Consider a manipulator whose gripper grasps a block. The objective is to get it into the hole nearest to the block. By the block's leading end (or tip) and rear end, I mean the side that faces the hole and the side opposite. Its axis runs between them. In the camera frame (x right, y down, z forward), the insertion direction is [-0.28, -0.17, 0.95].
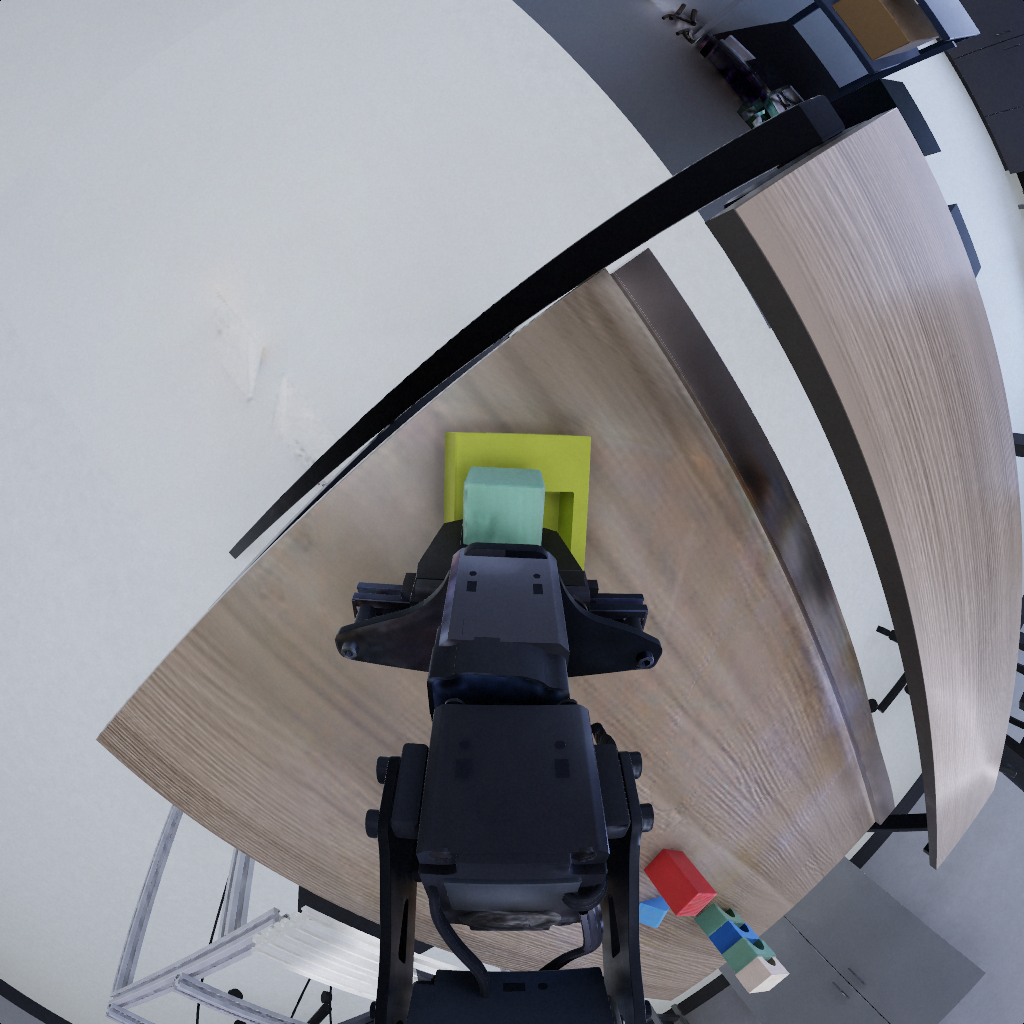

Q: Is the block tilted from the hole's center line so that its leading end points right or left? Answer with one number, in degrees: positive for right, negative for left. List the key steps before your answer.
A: Leading end at [502, 538]
10 mm back along its center line: [502, 546]
If it were straight, that would be at [508, 543]
The difference has a component of 6.3 px left
At about 2.37 px/mm, that's 6.3 / 2.37 = 2.7 mm
Its rear end leans asin(2.7 / 10) = 16° that way, so its leading end points right
Answer: 16
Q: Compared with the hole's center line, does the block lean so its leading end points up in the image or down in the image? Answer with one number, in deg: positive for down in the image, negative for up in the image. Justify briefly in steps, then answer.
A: Leading end at [502, 538]
10 mm back along its center line: [502, 546]
If it were straight, that would be at [508, 543]
The difference has a component of 2.6 px down in the image
At about 2.38 px/mm, that's 2.6 / 2.38 = 1.1 mm
Its rear end leans asin(1.1 / 10) = 6° that way, so its leading end points up in the image
Answer: -6
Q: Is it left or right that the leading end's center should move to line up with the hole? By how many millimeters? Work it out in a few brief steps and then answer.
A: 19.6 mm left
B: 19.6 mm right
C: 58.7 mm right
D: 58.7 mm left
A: Leading end at [502, 538], hole at [538, 561]
Gap along the axis ≈ 9.7 mm
Pushed straight in, it lands at [496, 533]
Its miss has a component of 41.6 px left
Scale that way ≈ 2.12 px/mm
Offset = 41.6 / 2.12 = 19.6 mm
Answer: B
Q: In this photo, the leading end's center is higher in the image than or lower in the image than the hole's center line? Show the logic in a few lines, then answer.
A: Leading end at [502, 538], hole at [538, 561]
Gap along the axis ≈ 9.7 mm
Pushed straight in, it lands at [496, 533]
Its miss has a component of 30.5 px up in the image
Scale that way ≈ 2.14 px/mm
Offset = 30.5 / 2.14 = 14.3 mm
Answer: higher
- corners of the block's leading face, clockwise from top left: [470, 465], [541, 468], [532, 604], [467, 601]
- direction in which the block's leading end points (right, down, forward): [-0.01, -0.29, 0.96]
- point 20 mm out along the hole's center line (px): [553, 573]
